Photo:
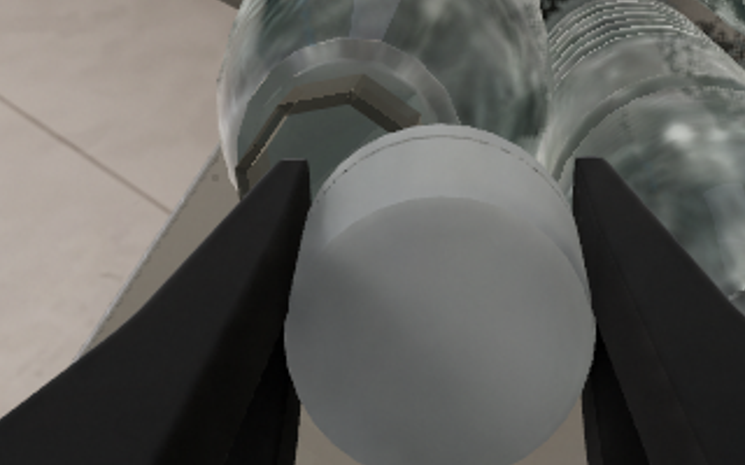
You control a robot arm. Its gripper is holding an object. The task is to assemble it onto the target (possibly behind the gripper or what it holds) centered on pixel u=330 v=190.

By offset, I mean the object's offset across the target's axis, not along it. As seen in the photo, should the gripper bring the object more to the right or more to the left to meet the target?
It should bring it more to the left.

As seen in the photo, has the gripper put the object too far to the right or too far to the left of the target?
It has put it too far to the right.

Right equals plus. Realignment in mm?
-13.6 mm

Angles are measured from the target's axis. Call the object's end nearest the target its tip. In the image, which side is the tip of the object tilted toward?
Left

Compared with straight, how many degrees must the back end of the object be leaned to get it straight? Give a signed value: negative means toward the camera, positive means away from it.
-8.8°
